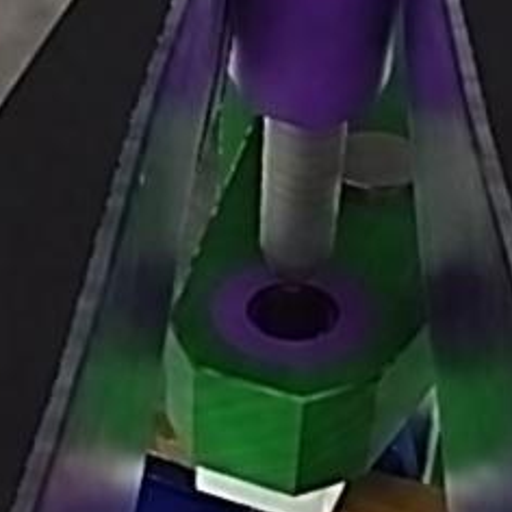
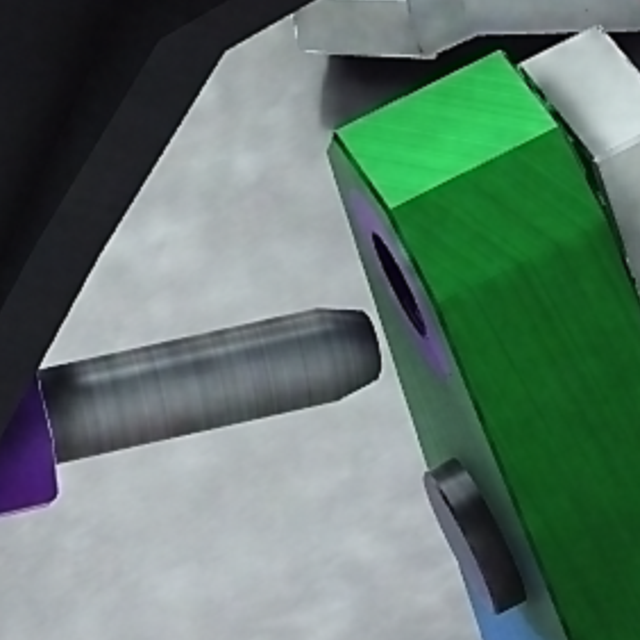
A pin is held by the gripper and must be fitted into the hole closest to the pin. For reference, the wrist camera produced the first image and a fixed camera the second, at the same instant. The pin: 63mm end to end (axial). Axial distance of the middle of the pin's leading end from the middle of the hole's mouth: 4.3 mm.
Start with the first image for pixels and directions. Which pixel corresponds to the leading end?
(295, 262)

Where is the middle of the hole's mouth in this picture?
(293, 311)

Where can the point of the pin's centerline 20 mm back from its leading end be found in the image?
(304, 141)

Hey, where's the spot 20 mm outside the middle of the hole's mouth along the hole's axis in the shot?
(301, 161)

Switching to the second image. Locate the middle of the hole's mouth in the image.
(400, 284)

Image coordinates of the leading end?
(372, 344)

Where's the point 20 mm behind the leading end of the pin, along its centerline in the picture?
(141, 395)

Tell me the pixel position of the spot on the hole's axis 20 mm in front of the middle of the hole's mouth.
(188, 395)

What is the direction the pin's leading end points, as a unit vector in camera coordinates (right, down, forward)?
[0.97, -0.21, 0.14]

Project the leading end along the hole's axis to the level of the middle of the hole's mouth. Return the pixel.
(417, 320)

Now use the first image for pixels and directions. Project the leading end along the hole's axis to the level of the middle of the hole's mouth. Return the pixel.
(293, 292)

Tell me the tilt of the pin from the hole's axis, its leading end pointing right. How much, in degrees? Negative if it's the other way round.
-0.6

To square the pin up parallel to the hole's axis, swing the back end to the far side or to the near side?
far side

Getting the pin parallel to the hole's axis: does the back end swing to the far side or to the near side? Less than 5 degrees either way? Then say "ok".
far side

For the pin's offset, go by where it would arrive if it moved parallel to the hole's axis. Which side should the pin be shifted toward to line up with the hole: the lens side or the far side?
the lens side
